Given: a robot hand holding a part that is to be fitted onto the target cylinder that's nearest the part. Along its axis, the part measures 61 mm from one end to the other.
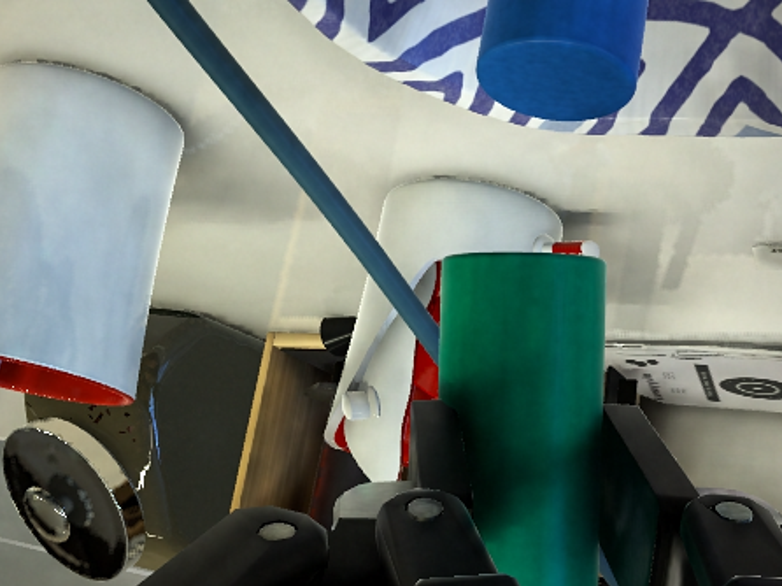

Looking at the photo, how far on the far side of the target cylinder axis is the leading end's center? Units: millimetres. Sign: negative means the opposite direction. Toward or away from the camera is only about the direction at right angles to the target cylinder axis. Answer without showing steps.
-2
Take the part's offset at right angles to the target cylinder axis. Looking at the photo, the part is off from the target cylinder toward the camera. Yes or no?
Yes
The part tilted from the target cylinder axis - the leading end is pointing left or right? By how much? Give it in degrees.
left, 7.8°
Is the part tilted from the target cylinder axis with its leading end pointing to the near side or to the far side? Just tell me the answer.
near side
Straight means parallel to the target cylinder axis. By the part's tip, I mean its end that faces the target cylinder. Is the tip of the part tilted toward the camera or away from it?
toward
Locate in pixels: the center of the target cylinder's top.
(554, 86)
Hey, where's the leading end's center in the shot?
(523, 258)
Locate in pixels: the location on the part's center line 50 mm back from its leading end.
(516, 547)
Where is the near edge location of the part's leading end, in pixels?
(527, 251)
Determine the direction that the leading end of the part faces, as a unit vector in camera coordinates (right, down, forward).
[0.03, -1.00, -0.01]
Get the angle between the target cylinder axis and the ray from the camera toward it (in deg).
61.7°
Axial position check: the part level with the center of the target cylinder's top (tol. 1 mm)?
no
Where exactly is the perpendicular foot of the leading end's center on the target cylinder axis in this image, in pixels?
(525, 261)
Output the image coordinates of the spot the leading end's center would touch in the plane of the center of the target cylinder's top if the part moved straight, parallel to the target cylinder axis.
(552, 80)
